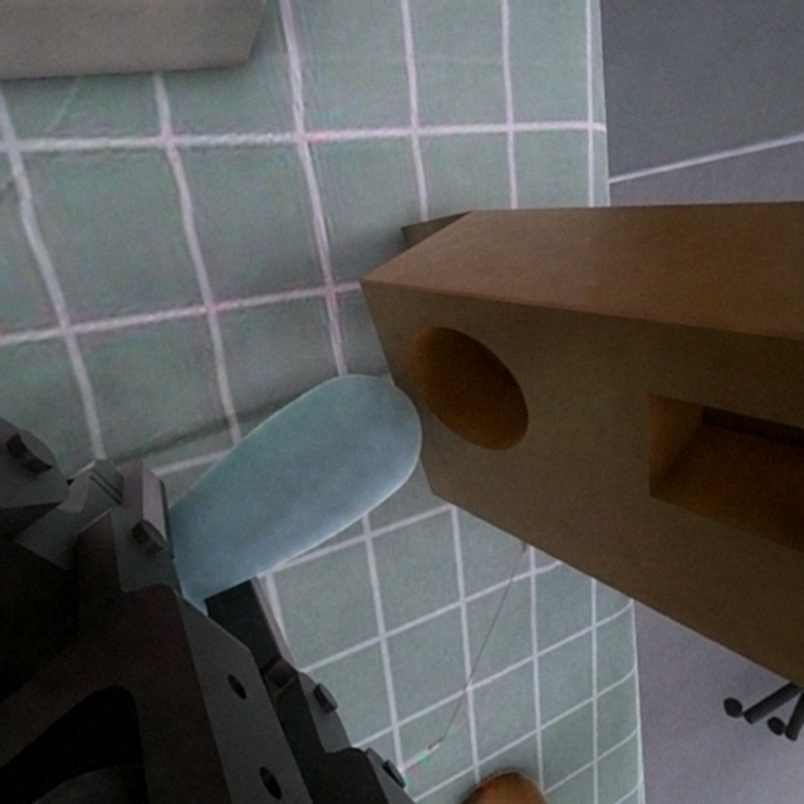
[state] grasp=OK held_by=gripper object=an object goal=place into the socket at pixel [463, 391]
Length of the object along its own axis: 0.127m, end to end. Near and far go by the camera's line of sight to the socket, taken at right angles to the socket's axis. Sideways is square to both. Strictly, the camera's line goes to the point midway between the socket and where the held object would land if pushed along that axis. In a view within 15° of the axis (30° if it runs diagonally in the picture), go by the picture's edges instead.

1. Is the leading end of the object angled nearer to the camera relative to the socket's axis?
yes

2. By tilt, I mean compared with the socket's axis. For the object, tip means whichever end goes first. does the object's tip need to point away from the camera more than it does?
yes

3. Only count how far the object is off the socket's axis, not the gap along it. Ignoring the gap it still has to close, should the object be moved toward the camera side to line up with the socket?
Yes

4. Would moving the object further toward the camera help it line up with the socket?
Yes
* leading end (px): [406, 403]
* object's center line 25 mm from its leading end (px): [324, 460]
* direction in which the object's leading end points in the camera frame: [0.76, -0.53, 0.37]
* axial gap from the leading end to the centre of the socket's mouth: 1.6 mm
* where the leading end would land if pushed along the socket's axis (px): [411, 399]
